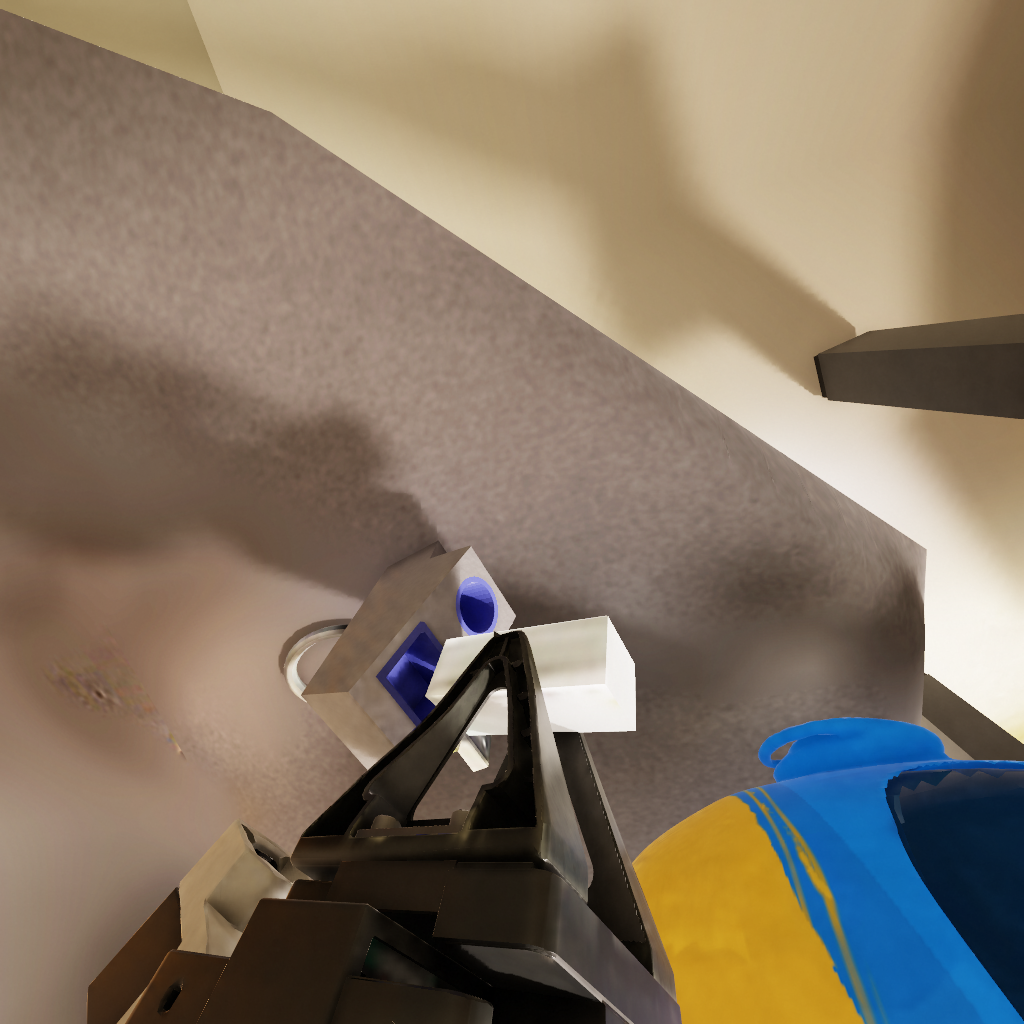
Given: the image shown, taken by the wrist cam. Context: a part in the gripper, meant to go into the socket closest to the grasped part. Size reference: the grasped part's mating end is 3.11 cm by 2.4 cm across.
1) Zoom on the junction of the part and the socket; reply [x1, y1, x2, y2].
[310, 470, 690, 850]
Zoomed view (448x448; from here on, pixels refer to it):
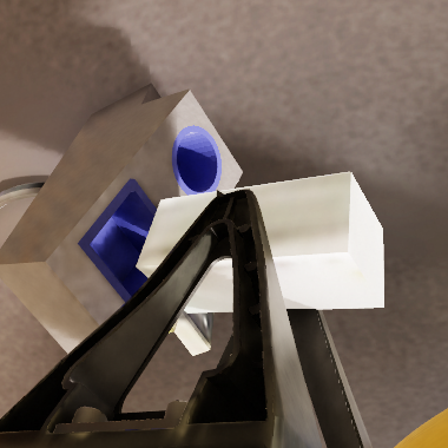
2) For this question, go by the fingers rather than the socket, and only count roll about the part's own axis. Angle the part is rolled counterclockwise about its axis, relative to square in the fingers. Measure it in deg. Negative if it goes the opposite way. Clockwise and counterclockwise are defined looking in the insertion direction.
+6
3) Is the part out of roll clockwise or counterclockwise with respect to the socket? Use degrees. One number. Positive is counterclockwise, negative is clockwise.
+13
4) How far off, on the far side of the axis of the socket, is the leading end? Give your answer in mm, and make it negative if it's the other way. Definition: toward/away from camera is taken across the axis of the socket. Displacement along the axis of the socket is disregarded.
+4.7
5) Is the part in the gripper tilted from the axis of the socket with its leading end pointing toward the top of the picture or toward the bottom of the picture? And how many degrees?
0°
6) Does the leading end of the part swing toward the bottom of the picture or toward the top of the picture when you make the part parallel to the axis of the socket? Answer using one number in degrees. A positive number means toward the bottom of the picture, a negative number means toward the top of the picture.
0
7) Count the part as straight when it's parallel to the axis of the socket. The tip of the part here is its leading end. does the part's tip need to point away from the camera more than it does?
yes
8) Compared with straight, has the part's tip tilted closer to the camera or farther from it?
Closer to the camera.
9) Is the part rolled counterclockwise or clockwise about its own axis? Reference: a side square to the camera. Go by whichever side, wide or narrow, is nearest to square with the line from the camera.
Clockwise
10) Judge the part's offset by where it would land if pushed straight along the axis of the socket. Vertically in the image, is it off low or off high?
Low
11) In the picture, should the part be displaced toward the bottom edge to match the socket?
No
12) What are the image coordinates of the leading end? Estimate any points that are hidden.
[174, 254]
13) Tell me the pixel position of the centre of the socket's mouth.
[139, 249]
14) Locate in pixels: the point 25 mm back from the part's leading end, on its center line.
[239, 250]
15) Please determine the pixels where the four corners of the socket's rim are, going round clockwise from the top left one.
[133, 188], [180, 252], [144, 313], [89, 244]
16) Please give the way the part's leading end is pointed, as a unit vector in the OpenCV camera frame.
[-0.87, 0.23, 0.44]
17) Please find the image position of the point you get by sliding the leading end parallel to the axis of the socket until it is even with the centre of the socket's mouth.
[149, 256]
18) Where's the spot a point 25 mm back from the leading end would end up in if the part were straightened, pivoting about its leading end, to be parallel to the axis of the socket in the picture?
[232, 250]
